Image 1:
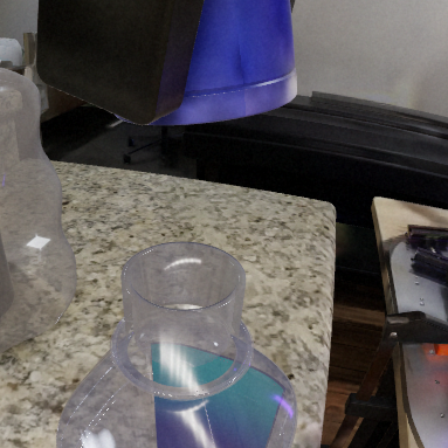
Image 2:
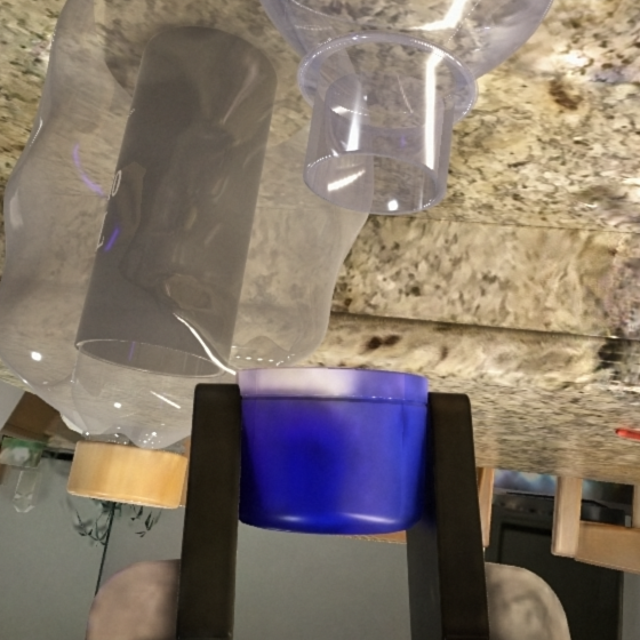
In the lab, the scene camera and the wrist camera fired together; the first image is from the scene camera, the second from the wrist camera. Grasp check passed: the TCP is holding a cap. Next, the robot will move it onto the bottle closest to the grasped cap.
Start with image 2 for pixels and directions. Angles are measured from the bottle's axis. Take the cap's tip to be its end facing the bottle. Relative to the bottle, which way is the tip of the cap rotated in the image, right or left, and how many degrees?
Left, 6 degrees

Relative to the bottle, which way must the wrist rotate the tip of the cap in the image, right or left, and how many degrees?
Right, 6 degrees

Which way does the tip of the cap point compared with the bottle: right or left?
Left

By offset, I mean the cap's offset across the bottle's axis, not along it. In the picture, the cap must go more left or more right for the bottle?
More right

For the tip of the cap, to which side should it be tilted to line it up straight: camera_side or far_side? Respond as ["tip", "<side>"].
["tip", "far_side"]

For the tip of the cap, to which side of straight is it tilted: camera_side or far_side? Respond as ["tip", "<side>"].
["tip", "camera_side"]

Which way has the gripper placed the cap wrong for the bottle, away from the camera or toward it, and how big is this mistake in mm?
Toward the camera, 1.7 mm.

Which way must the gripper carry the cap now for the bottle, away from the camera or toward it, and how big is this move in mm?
Away from the camera, 1.7 mm.

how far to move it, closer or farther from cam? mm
farther, 1.7 mm
